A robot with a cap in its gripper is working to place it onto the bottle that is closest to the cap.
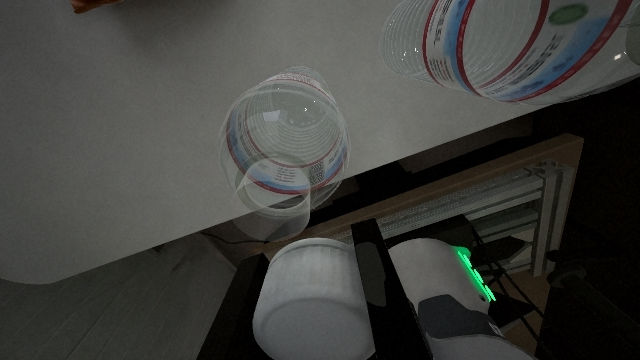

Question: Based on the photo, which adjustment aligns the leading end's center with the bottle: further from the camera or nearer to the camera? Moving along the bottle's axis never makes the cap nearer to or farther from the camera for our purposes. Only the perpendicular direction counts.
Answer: Nearer

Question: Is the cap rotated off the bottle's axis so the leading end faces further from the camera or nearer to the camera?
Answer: Further

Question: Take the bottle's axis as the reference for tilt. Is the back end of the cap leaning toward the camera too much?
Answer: Yes

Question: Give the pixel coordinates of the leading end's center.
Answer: (319, 280)

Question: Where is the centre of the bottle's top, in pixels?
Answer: (276, 189)

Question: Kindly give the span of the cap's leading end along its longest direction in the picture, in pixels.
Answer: 105 px

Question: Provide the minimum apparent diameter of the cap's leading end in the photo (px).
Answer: 77 px

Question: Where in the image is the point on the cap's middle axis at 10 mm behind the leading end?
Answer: (318, 316)

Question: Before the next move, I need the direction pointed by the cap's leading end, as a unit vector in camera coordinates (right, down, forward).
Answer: [0.02, -0.38, 0.93]

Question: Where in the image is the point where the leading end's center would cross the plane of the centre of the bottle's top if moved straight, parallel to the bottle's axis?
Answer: (316, 210)

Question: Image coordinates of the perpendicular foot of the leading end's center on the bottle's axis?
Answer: (259, 257)

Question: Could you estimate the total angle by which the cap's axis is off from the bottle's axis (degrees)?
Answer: 10°
